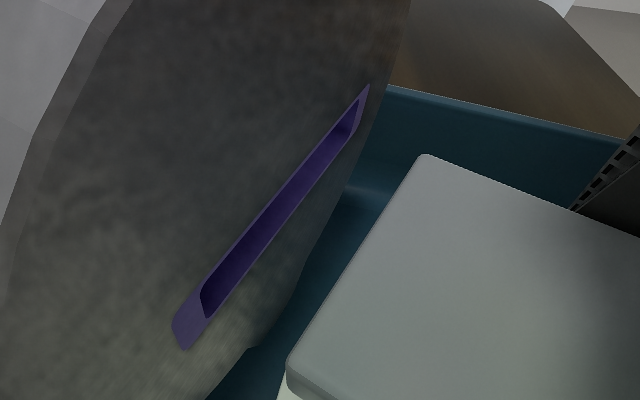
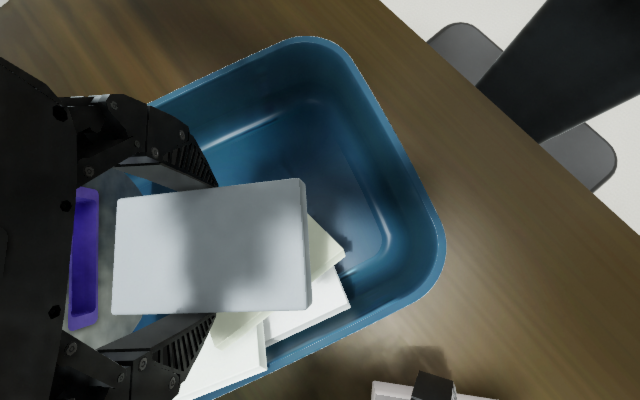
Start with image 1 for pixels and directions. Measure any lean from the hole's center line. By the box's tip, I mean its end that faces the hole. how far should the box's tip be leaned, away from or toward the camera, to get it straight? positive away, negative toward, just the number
-7°
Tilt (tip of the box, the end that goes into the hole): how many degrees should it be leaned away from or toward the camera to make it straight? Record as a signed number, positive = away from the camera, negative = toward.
-7°
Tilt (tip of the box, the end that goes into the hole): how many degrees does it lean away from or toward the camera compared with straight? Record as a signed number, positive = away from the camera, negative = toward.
7°
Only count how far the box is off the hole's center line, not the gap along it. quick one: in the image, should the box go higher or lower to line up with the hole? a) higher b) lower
a
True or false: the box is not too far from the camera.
False
